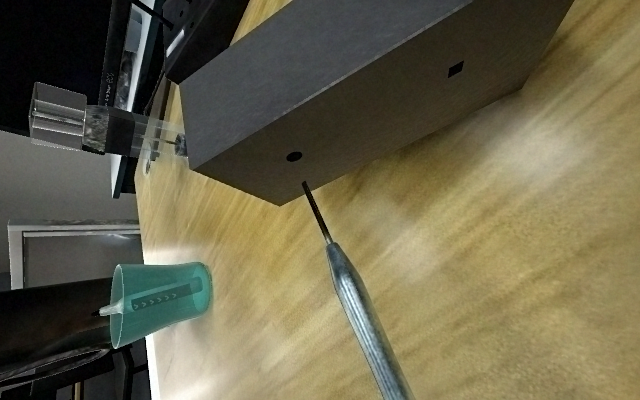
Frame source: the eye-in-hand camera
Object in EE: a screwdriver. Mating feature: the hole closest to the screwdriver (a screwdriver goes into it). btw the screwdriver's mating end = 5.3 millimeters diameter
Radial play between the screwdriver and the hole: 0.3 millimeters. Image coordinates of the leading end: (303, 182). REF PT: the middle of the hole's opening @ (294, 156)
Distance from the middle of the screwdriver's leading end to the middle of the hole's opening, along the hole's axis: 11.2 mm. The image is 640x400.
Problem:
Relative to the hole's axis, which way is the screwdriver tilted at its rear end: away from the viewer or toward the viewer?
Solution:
toward

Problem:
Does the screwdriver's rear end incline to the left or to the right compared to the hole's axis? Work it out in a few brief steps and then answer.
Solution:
Leading end at (303, 182)
50 mm back along its center line: (374, 342)
If it were straight, that would be at (357, 344)
The difference has a component of 15.5 px to the right
At about 4.11 px/mm, that's 15.5 / 4.11 = 3.8 mm
Its rear end leans asin(3.8 / 50) = 4° that way, so its leading end points to the left
Answer: right
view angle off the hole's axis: 57 degrees
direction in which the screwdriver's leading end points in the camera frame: [-0.36, -0.76, 0.55]
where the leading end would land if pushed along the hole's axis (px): (294, 155)
